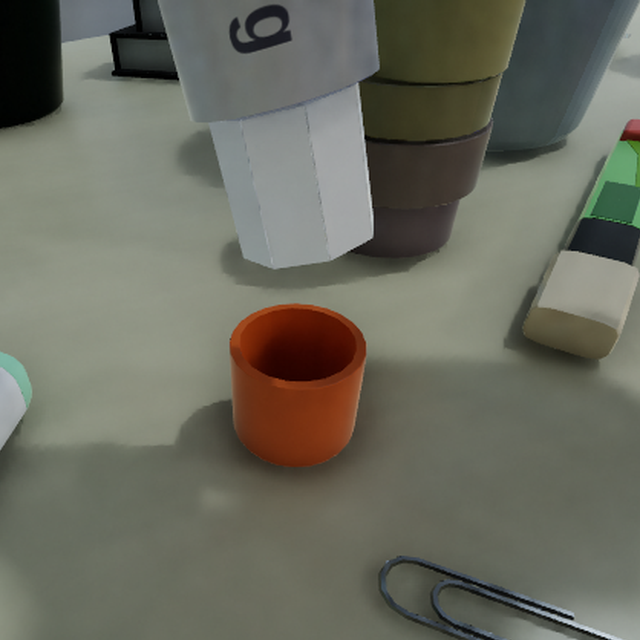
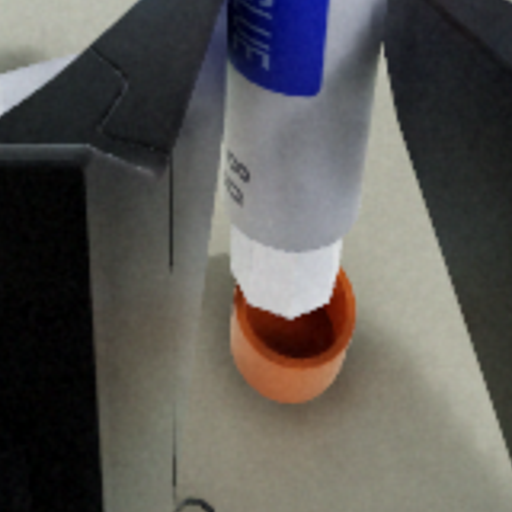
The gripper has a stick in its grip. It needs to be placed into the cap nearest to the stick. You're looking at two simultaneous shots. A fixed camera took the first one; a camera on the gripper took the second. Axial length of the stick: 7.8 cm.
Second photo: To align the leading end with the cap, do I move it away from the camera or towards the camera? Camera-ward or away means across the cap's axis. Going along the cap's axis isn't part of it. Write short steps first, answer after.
The second photo: leading end at (284, 267), cap at (295, 301)
The first photo: leading end at (308, 237), cap at (297, 342)
Let g be the gap along the axis, d the offset away from the second photo's camera, and s the offset to the right in the second photo
s ≈ -2.8 mm
In the second photo it looks 4.1 mm out along the axis: 0.37 g + 0.93 d + 0.02 s = 4.1
In the first photo it looks 13.1 mm out along the axis: 0.78 g + 0.44 d + 0.45 s = 13.1
Solving: g = 20.5 mm, d = -3.7 mm
Answer: Away

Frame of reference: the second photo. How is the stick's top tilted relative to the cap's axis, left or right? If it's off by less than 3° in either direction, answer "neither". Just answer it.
Left

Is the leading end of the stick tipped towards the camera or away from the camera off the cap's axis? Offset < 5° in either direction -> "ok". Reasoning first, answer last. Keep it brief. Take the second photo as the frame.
If it were straight, the stick would be seen about 23° from end-on
It's seen about 37° from end-on
Its top leans 37 - 23 = 14° away from the camera, so its leading end points towards the camera
Answer: Towards

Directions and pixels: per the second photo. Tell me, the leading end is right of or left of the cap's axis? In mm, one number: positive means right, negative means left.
-2.8
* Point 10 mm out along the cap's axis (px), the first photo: (300, 288)
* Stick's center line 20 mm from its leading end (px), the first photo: (275, 58)
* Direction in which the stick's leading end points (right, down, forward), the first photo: [0.25, 0.80, 0.54]
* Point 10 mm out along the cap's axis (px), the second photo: (300, 278)
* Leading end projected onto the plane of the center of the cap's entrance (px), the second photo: (274, 317)
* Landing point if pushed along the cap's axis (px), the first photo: (300, 361)

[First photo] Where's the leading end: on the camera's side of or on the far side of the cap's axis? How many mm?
Camera's side, 4.6 mm

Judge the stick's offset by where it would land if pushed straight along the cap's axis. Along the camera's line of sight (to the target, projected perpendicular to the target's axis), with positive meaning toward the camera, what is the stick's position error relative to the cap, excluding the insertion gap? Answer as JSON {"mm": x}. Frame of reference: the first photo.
{"mm": 4.6}

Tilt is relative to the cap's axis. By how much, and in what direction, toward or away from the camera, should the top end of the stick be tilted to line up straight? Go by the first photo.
6° toward the camera

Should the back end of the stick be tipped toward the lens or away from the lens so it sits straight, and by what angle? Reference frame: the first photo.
Toward the lens, 6°
